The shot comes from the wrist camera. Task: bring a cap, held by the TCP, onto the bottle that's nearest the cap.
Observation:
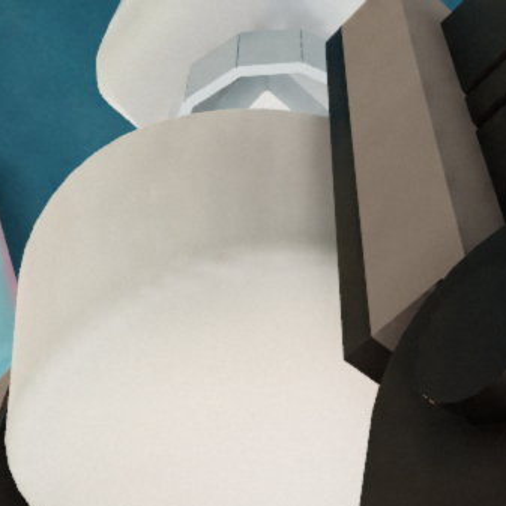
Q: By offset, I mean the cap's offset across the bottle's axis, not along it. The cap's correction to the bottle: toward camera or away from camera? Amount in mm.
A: Away from camera, 21.8 mm.

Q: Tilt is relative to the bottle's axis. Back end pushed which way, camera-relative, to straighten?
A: Toward the camera.

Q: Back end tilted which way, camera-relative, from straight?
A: Away from the camera.

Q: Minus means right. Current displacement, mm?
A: 2.0 mm

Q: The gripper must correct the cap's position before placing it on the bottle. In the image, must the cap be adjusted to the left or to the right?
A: To the right

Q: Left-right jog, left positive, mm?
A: -2.0 mm

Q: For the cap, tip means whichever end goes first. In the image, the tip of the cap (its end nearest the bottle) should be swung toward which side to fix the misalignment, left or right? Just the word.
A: right

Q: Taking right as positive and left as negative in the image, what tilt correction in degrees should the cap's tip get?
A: 7°

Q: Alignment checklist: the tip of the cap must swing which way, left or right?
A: right
